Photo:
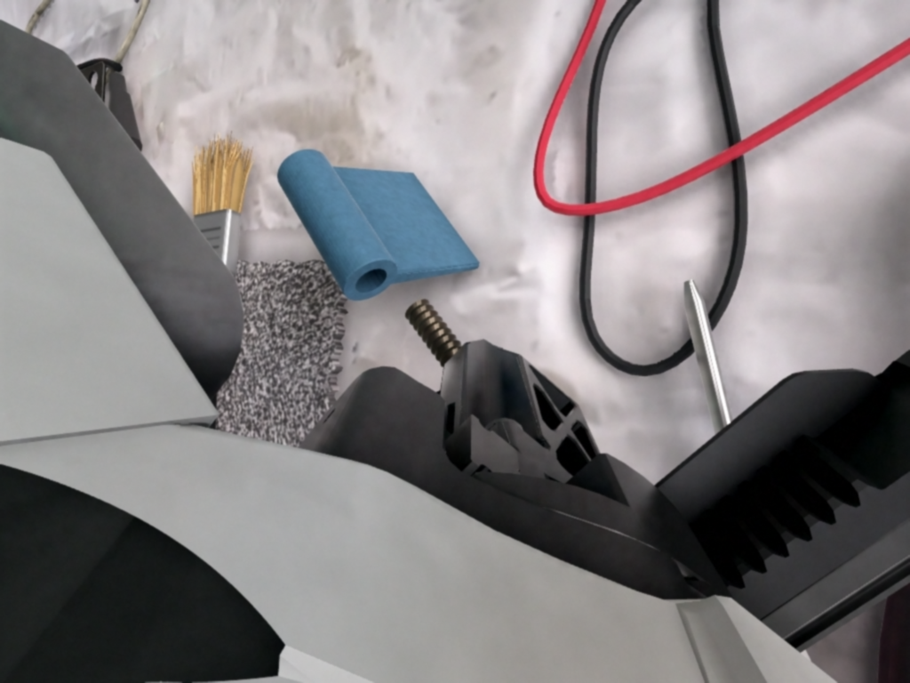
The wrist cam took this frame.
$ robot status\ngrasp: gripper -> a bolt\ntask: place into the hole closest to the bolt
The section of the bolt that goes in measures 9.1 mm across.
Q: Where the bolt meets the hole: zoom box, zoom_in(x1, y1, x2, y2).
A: zoom_in(320, 240, 460, 380)
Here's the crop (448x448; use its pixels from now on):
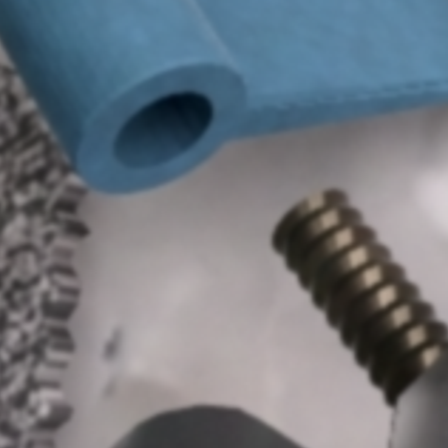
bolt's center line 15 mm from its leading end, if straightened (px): (395, 354)
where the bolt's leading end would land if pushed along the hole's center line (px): (240, 113)
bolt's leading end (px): (311, 223)
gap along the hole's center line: 0.014 m
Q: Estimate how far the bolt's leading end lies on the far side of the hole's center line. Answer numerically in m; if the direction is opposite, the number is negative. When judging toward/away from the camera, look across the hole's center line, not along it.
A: 0.004
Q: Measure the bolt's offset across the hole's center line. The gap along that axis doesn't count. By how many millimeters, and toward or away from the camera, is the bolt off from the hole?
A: 4 mm away from the camera.
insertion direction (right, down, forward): [-0.52, -0.78, 0.36]
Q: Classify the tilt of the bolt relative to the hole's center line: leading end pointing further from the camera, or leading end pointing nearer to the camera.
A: further
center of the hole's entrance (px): (163, 131)
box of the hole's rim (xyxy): [113, 91, 212, 168]
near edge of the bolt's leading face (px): (299, 202)
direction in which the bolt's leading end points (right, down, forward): [-0.55, -0.72, 0.43]
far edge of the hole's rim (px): (180, 155)
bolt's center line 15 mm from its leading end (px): (401, 343)
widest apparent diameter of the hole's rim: 110 px
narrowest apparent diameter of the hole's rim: 59 px
